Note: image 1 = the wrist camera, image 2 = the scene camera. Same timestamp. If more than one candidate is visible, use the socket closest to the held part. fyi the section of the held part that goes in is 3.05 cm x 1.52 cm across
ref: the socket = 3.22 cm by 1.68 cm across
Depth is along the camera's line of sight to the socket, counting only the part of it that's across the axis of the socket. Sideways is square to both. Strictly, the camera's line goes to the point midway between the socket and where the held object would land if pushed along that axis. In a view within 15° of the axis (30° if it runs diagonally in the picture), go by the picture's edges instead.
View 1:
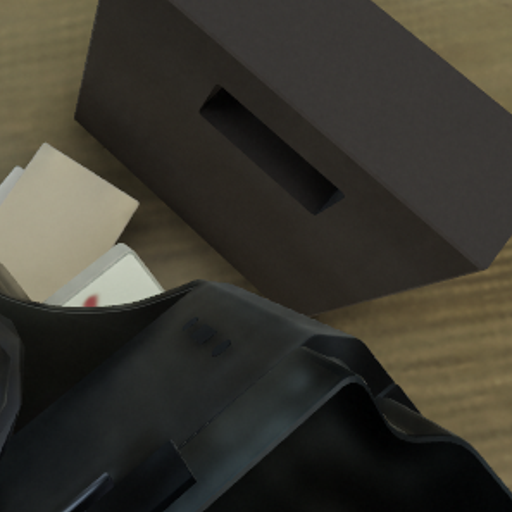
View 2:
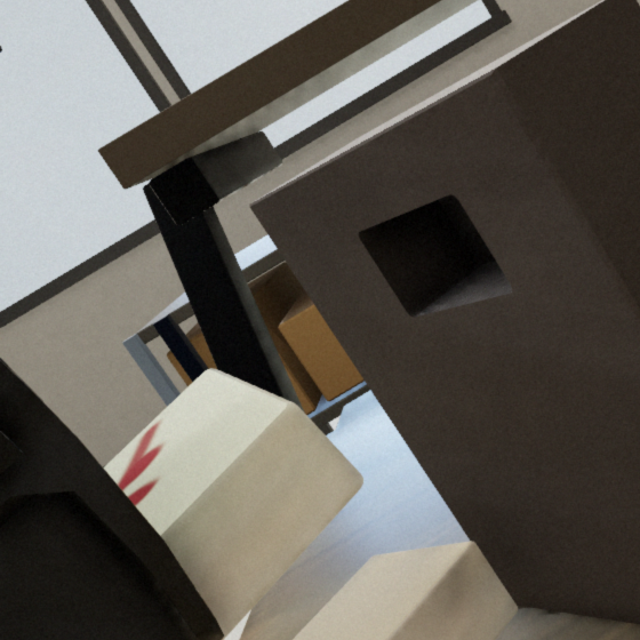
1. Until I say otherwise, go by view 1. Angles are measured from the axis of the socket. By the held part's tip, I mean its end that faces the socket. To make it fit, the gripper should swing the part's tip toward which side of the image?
Left

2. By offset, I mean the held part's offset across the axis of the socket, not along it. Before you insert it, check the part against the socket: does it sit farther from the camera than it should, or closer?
Farther

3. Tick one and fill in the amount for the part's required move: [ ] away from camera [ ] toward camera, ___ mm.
Toward camera, 4.7 mm

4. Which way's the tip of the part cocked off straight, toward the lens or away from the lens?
Toward

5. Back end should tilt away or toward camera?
toward

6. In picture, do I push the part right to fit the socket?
No

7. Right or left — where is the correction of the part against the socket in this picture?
Left

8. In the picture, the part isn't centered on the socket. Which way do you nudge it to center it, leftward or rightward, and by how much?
Leftward, 6.2 mm
